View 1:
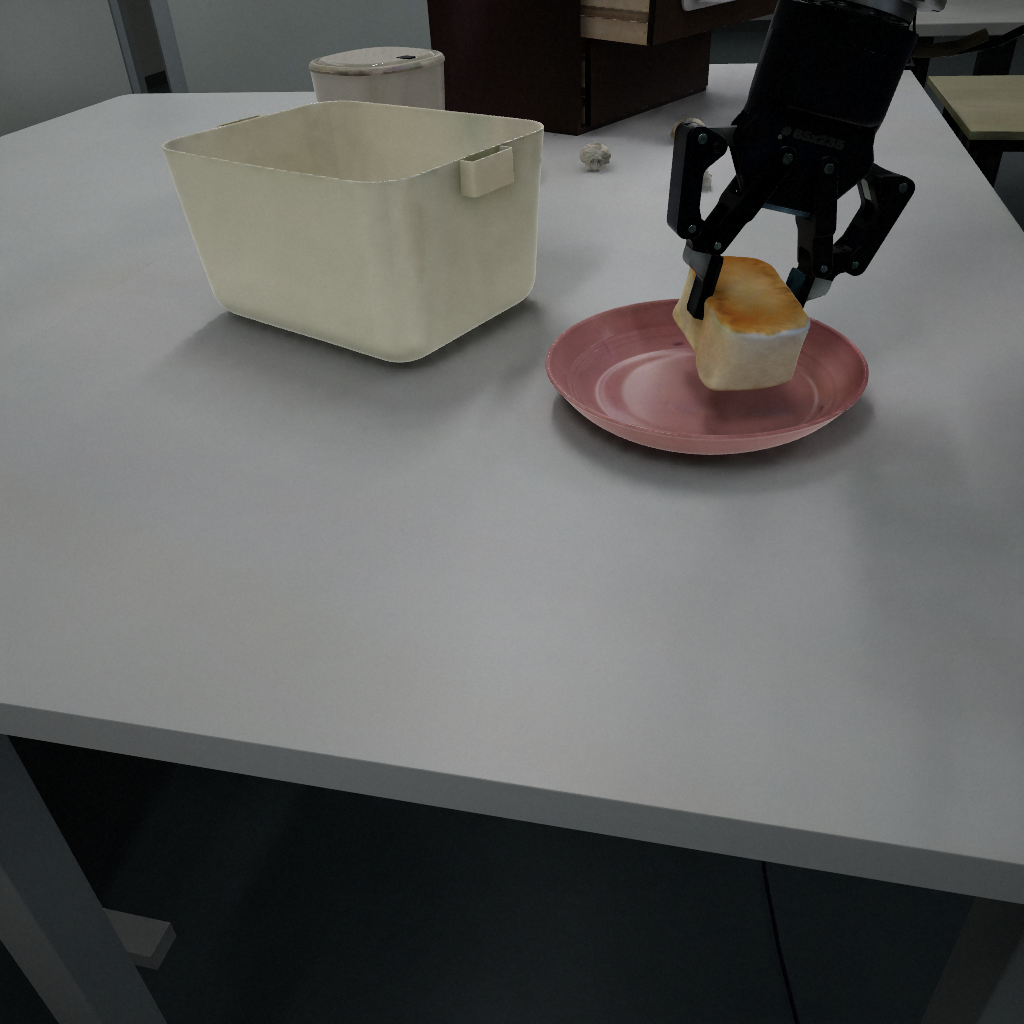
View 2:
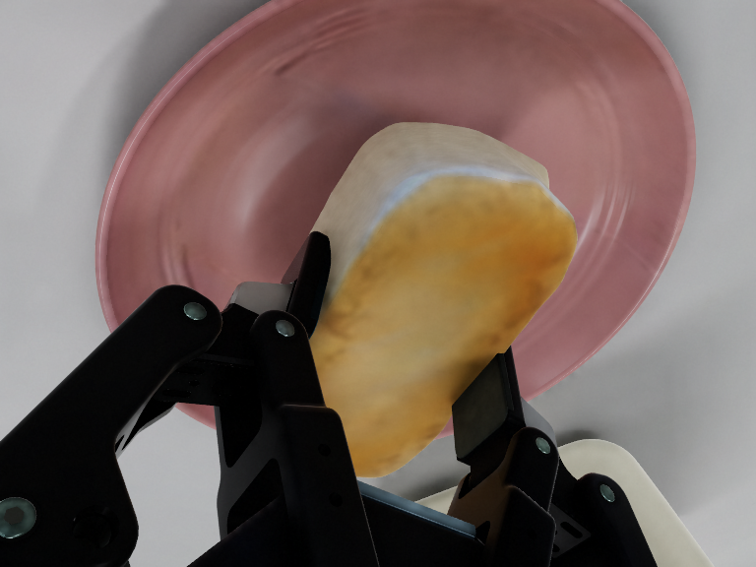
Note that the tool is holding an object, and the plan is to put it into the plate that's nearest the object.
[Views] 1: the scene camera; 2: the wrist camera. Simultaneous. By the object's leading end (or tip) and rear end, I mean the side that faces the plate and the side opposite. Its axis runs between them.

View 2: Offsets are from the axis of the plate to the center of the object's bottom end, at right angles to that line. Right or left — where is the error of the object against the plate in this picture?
Left

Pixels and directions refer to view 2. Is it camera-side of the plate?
Yes.

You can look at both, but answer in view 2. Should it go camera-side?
No.

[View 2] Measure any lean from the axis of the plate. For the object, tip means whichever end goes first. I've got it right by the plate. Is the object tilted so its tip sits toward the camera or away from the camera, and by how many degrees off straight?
Tip away from the camera, 6°

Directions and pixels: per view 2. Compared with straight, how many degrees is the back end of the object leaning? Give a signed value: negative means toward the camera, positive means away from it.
-6°
